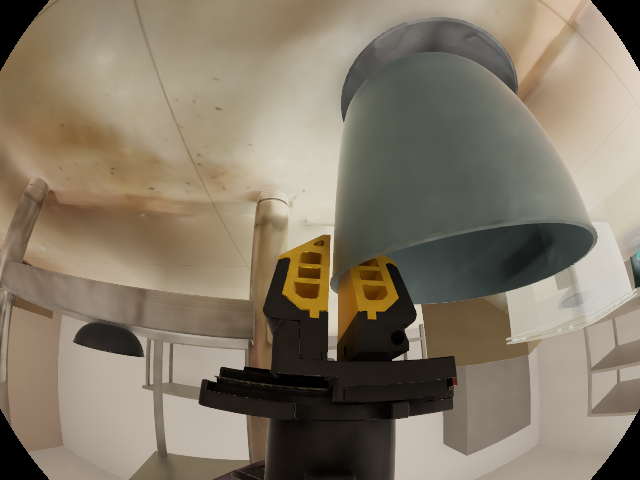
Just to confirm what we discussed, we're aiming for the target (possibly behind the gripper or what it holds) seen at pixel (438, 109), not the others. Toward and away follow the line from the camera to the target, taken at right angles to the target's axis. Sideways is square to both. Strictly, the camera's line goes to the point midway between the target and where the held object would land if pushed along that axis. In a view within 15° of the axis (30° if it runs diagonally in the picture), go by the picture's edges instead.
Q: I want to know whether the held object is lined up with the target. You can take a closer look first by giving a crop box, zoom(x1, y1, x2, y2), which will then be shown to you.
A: zoom(240, 0, 620, 380)
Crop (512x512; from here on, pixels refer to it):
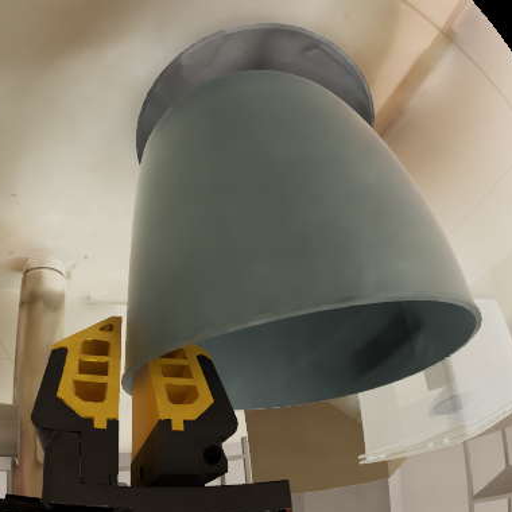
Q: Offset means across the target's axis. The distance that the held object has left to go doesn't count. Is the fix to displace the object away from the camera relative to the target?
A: No
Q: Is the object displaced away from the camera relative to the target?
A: Yes
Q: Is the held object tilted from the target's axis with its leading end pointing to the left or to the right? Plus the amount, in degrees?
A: 5° right
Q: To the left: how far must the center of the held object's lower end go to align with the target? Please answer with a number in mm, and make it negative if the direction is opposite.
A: -15.1
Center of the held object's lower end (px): (255, 168)
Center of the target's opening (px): (266, 146)
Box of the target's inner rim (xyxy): [141, 28, 371, 227]
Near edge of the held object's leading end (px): (199, 84)
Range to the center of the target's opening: 24.5 cm
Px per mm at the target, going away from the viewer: 1.1
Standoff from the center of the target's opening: 7.7 mm
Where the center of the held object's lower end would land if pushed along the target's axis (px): (251, 161)
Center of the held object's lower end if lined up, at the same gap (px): (270, 153)
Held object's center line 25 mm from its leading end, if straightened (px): (267, 193)
